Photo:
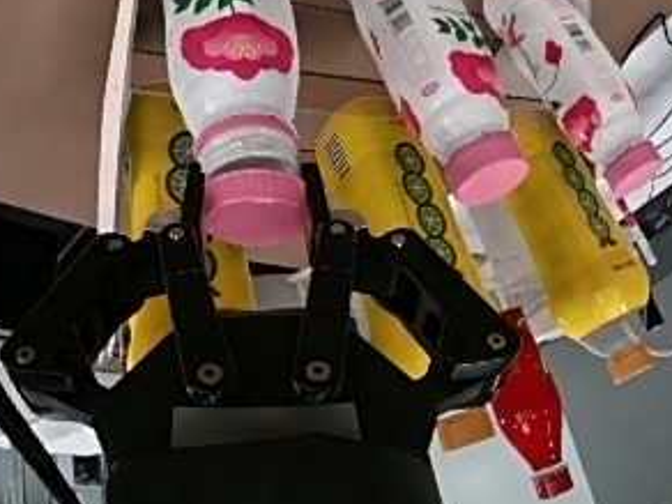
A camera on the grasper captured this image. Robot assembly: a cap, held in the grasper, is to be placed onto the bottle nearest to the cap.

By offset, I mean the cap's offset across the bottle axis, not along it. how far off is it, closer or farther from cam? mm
farther, 3.9 mm
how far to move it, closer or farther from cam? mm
closer, 3.9 mm
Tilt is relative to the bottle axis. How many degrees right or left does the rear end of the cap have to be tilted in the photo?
7° right.
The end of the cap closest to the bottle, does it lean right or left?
It leans right.
